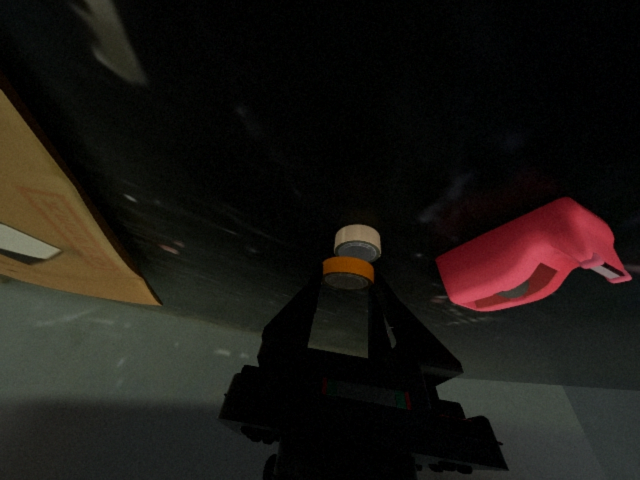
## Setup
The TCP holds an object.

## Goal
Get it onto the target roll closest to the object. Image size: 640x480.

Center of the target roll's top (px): [356, 253]
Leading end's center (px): [347, 267]
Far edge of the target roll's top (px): [356, 264]
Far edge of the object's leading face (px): [347, 277]
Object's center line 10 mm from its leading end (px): [346, 279]
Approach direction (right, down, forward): [0.13, -0.81, 0.58]
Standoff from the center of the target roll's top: 19.6 mm
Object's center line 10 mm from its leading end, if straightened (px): [346, 278]
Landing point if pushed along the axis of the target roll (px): [348, 248]
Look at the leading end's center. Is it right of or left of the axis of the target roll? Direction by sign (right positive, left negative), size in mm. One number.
-7.9
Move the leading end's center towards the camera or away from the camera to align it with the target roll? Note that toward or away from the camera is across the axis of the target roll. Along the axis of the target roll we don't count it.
Away
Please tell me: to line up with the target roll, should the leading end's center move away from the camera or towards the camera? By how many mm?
7.4 mm away
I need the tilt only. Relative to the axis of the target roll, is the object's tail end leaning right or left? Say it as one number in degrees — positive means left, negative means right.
1
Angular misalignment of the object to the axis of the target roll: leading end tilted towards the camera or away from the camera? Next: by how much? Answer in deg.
5° towards
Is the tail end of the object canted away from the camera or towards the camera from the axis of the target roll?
Away
